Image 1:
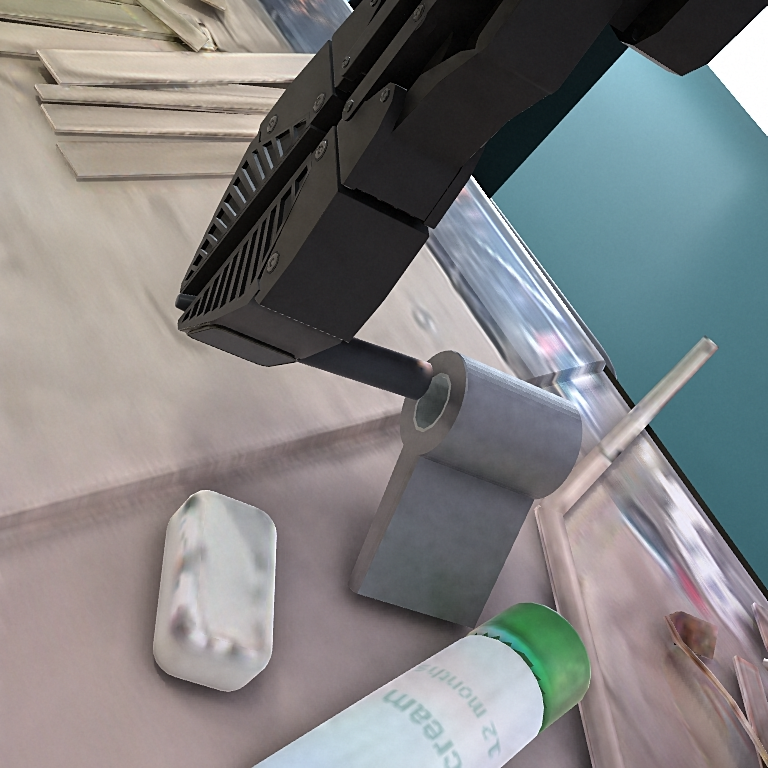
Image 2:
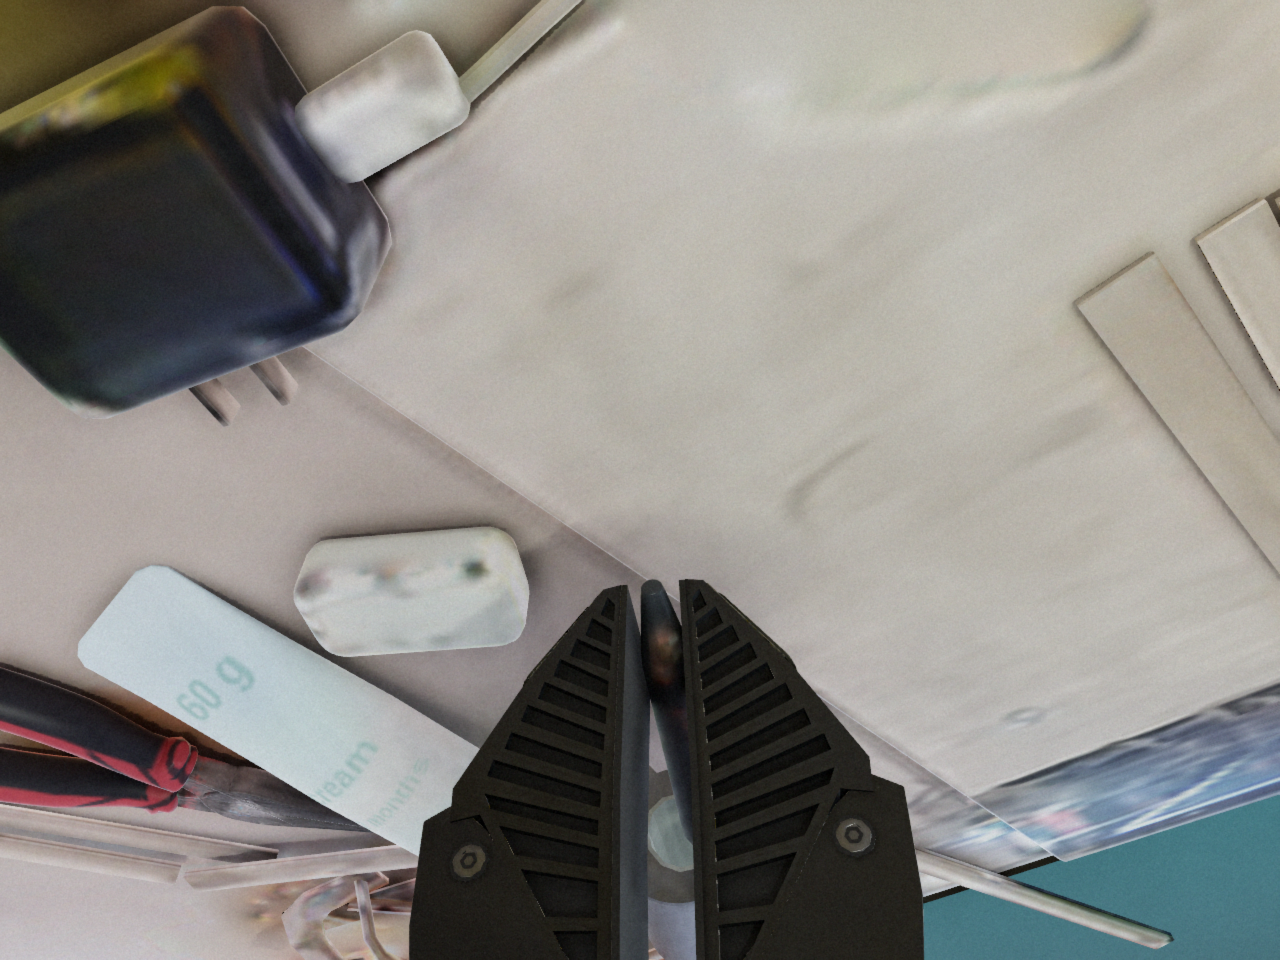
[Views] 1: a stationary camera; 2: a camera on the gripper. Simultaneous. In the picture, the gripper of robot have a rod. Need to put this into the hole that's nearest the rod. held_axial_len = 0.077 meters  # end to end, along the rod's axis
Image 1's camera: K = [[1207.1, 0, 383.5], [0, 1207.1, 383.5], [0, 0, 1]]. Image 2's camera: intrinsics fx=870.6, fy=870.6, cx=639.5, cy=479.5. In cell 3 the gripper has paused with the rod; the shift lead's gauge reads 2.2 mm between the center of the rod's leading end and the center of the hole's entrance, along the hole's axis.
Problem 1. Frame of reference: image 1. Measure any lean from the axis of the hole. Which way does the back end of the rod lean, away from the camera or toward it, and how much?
Away from the camera, 4 degrees.

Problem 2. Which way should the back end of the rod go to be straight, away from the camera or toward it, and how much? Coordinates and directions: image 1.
Toward the camera, 4 degrees.

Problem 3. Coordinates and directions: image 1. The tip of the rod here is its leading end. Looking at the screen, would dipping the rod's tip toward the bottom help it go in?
Yes

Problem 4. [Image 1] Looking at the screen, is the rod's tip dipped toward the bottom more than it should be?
No

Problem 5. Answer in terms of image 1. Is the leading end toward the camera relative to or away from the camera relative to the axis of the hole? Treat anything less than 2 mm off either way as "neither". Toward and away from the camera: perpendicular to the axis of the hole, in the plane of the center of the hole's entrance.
away

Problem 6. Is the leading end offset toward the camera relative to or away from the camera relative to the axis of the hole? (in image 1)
away

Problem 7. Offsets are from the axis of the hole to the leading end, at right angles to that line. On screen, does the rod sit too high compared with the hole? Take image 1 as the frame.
Yes

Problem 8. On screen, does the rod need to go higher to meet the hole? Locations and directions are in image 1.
No
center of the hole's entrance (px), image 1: (431, 402)
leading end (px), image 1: (425, 382)
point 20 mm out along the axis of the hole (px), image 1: (374, 379)
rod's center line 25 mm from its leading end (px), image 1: (349, 357)
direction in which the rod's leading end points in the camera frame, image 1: [0.87, 0.28, 0.40]
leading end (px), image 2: (704, 828)
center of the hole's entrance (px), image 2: (680, 831)
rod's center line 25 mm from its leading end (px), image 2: (690, 763)
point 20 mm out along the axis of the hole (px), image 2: (666, 788)
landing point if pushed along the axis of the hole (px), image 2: (705, 833)
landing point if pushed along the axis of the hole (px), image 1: (431, 385)
